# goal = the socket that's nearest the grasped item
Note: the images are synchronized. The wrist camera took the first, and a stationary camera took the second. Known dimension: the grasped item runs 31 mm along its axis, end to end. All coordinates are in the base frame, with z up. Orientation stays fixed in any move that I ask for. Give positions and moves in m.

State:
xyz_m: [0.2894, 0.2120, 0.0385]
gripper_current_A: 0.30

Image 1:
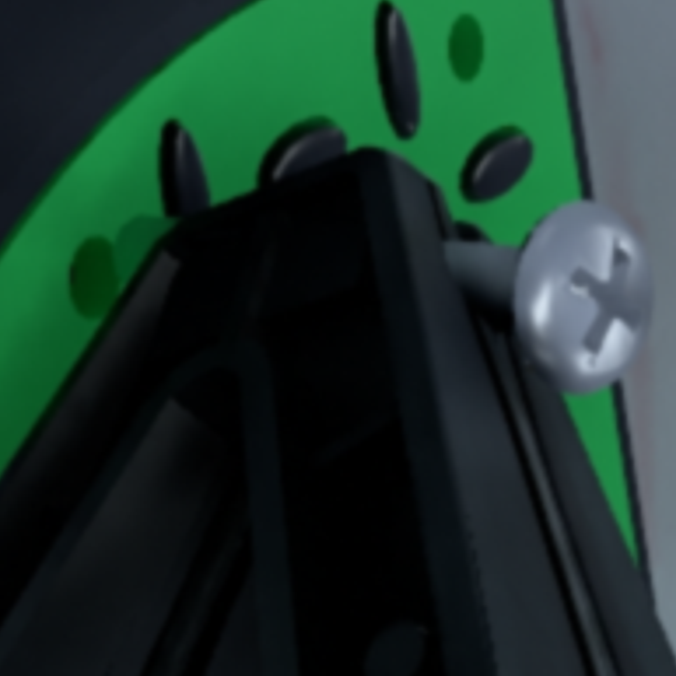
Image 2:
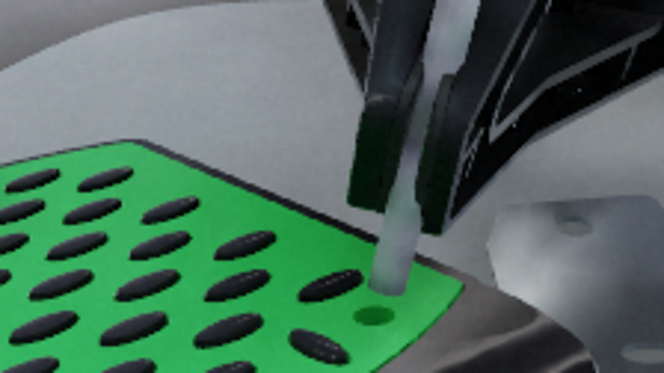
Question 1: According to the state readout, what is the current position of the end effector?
[0.2894, 0.2120, 0.0385]
